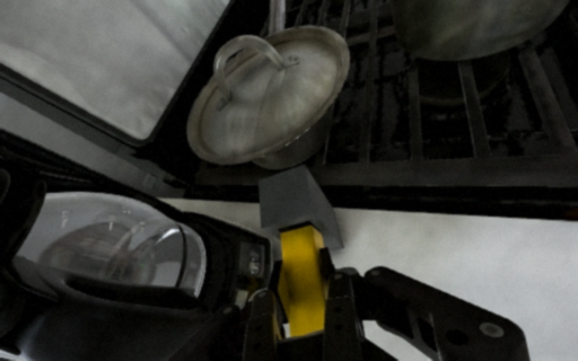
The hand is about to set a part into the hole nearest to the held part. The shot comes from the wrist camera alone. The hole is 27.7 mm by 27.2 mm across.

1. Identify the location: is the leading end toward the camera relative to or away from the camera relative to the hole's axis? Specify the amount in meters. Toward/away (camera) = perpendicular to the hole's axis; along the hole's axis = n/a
Unclear from this view: probably between 0.0000 m and 0.0110 m away. I'd look again from closer, or from another side.

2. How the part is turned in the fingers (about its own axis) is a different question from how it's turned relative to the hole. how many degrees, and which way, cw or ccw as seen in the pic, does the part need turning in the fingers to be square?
11° cw

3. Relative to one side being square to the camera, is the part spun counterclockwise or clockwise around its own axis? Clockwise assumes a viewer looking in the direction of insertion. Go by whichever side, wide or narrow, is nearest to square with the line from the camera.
counterclockwise

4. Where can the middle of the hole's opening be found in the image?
(299, 230)

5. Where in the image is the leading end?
(301, 233)

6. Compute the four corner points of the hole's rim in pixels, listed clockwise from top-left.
(276, 229), (309, 220), (319, 231), (290, 238)

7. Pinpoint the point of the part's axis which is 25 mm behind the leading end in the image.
(306, 265)

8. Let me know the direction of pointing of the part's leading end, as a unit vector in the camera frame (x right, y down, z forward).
[-0.12, -0.83, 0.55]

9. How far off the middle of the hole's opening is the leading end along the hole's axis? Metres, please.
0.0024 m

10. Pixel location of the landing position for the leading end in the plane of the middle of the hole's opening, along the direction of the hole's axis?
(301, 230)

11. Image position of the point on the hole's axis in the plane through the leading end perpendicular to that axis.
(299, 233)

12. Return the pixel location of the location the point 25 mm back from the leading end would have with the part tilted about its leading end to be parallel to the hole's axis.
(306, 265)
